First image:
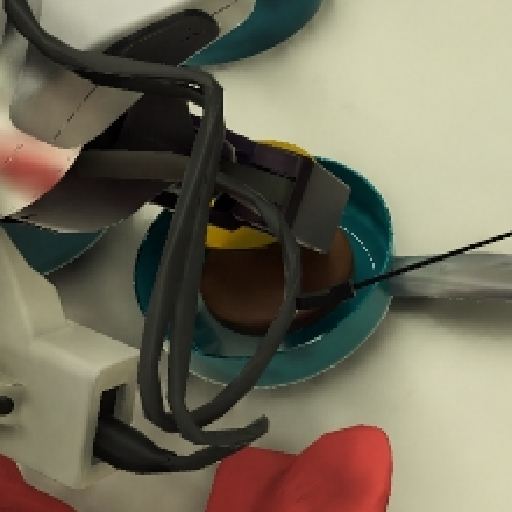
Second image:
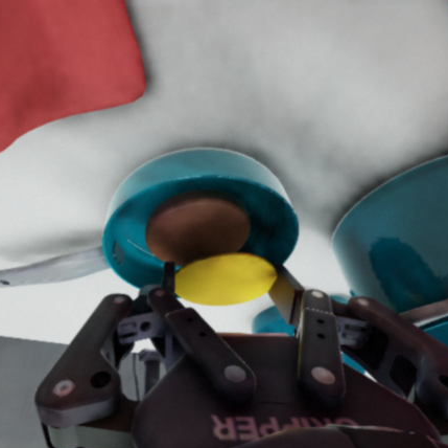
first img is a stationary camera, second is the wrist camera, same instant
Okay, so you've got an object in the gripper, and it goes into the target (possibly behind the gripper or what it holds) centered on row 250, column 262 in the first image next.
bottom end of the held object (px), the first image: (250,196)
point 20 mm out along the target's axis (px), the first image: (250,218)
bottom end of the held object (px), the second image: (222,281)
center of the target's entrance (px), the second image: (198,254)
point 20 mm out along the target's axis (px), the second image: (202,283)
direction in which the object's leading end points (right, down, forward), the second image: [0.00, -0.81, 0.58]
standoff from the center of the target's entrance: 8 mm
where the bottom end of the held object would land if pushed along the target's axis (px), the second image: (220,270)
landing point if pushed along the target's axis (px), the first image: (254,209)
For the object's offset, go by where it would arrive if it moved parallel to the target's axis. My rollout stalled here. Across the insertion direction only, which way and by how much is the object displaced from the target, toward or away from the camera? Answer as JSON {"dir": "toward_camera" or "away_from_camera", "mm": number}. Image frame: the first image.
{"dir": "away_from_camera", "mm": 25}
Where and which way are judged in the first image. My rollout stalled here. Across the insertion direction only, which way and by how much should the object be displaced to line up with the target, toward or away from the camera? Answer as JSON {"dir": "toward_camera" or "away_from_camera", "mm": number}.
{"dir": "toward_camera", "mm": 25}
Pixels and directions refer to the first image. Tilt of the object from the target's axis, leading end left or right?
left
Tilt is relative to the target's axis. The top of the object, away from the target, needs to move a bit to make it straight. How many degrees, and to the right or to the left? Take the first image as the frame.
2° to the left
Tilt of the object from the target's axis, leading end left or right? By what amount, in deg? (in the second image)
2° right
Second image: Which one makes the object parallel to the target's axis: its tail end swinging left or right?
right
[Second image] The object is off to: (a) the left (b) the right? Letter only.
b
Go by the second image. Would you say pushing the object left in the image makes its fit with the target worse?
No
